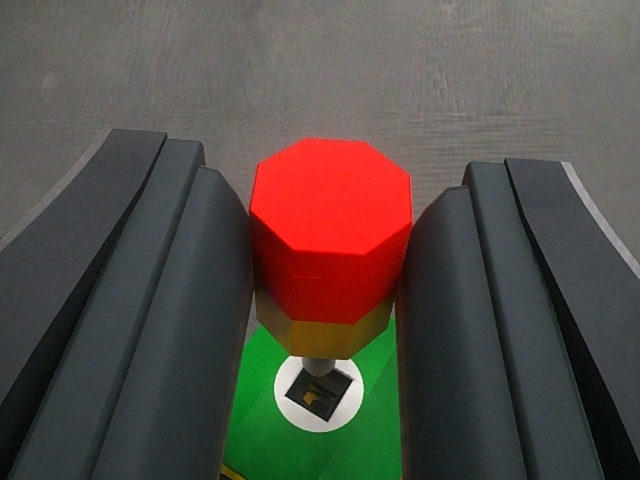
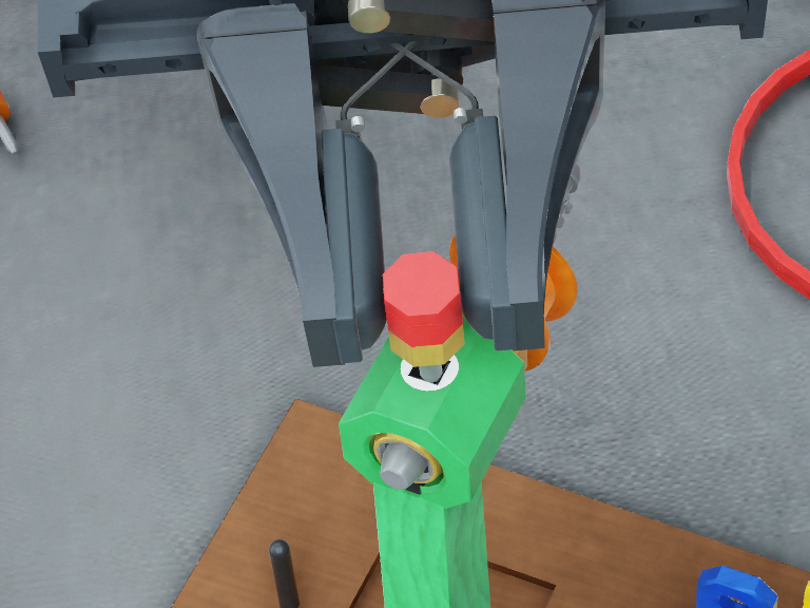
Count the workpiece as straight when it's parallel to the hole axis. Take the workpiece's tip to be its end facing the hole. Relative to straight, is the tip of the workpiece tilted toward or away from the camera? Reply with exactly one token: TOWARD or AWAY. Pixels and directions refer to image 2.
AWAY

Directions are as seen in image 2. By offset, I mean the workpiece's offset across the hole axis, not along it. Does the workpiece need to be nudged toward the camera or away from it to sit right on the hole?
Away from it
